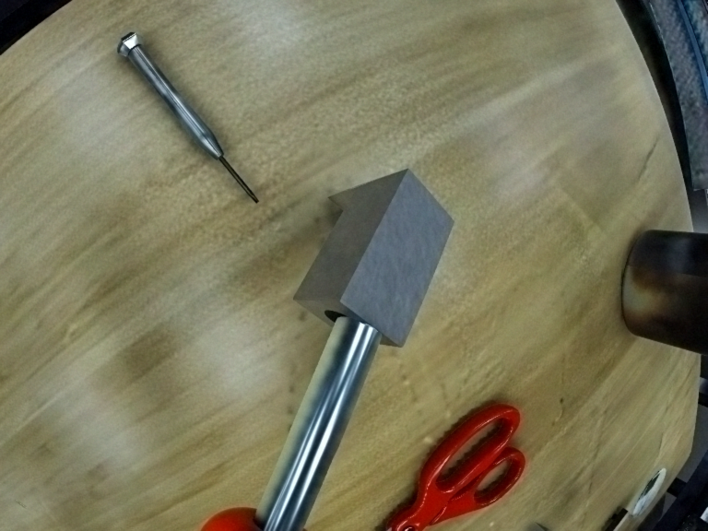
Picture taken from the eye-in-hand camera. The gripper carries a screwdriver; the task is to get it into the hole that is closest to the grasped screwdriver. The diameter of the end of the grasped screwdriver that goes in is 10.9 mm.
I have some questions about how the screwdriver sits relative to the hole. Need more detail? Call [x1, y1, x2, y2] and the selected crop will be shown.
[250, 290, 440, 480]
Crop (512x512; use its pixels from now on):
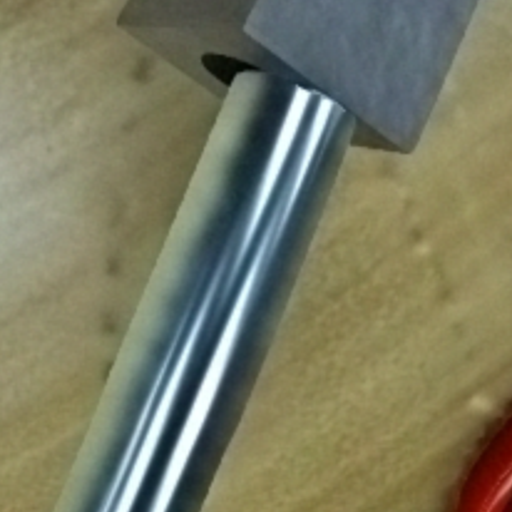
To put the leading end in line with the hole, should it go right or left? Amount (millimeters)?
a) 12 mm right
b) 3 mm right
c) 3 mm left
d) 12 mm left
c
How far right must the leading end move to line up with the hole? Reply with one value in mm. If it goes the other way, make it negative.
-3
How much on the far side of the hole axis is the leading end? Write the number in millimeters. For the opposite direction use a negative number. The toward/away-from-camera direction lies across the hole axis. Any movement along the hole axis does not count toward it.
-6
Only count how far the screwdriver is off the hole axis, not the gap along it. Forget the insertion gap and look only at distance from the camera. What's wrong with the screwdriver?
Too close to the camera.
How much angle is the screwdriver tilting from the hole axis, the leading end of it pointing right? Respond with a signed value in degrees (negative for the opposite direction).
-4
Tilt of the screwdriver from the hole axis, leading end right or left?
left
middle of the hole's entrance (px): (258, 86)
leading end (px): (297, 96)
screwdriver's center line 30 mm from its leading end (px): (156, 436)
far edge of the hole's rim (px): (252, 100)
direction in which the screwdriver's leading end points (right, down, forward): [0.37, -0.85, 0.38]
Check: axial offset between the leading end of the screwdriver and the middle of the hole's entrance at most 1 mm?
yes
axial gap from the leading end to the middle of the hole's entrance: 1 mm
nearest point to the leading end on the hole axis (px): (254, 94)
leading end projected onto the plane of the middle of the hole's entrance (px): (301, 87)
